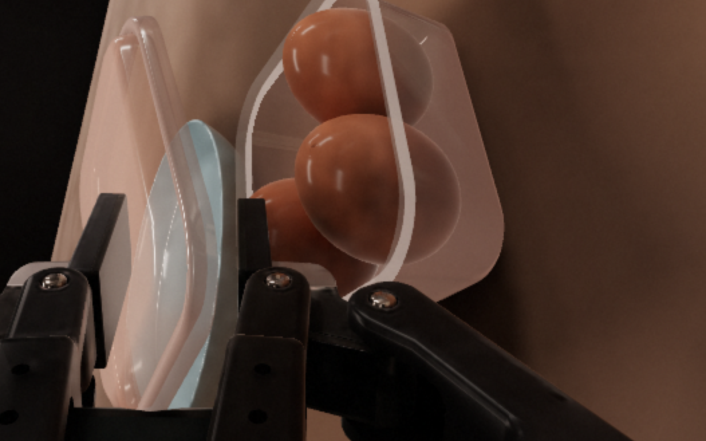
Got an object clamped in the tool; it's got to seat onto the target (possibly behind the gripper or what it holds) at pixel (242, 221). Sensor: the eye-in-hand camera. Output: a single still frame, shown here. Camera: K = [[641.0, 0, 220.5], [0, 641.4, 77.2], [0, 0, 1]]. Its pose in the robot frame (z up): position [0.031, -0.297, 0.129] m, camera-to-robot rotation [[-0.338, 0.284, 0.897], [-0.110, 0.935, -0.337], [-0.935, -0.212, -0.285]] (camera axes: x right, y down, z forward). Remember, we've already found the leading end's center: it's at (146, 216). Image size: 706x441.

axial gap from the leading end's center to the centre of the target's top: 31 mm
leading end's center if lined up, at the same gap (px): (150, 206)
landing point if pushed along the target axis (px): (237, 230)
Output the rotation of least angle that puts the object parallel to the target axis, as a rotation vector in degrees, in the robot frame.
[12, 1, 0]
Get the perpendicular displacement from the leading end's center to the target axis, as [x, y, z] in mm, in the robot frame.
[-4.3, -2.6, 0.0]
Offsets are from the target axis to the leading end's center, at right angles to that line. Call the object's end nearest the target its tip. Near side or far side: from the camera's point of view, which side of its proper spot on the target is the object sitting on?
Far side
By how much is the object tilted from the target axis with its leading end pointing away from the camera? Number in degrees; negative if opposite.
3
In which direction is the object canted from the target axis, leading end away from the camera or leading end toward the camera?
away
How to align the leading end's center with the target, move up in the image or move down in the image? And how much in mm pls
up, 3 mm
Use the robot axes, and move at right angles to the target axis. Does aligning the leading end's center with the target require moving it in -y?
yes
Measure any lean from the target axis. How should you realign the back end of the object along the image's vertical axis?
Tilt it up
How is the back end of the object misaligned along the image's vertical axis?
Tilted down
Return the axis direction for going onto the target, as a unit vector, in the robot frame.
[0.00, 0.00, -1.00]
